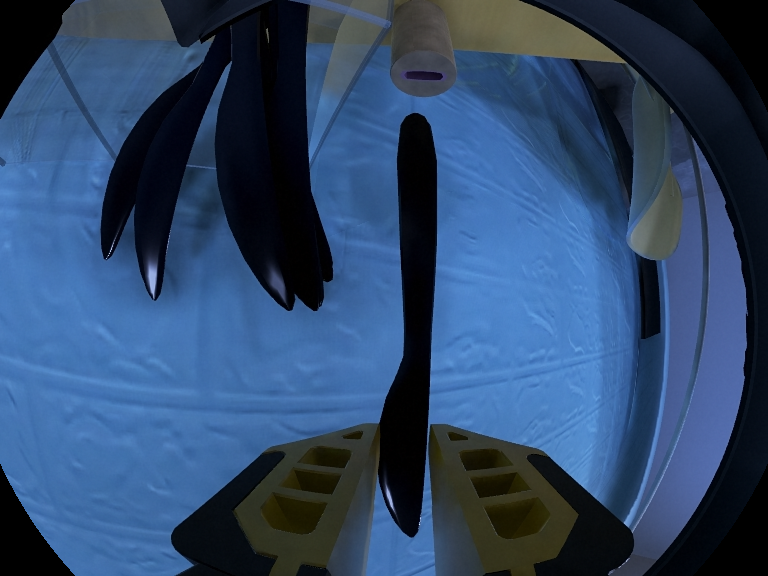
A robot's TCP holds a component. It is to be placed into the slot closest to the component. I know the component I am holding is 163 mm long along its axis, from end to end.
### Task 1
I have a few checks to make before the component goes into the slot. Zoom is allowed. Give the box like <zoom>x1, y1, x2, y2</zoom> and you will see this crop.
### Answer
<zoom>310, 20, 530, 240</zoom>
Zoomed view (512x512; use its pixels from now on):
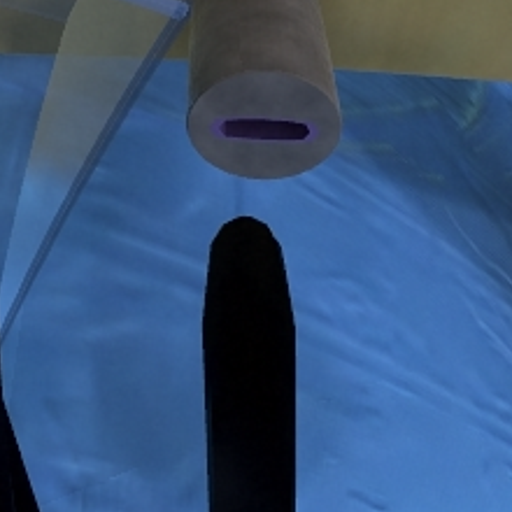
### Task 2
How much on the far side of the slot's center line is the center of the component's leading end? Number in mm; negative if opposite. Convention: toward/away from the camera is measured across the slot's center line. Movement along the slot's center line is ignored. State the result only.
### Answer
0.5
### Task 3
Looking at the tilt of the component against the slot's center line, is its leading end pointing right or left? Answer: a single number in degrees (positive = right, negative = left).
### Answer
1
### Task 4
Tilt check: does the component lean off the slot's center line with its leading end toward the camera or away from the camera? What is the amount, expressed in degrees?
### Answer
Toward, 4 deg
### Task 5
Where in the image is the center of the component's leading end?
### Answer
(246, 220)
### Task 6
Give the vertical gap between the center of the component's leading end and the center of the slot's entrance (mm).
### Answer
23.1 mm
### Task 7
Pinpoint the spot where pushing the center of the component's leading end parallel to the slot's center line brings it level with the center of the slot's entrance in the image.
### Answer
(243, 131)
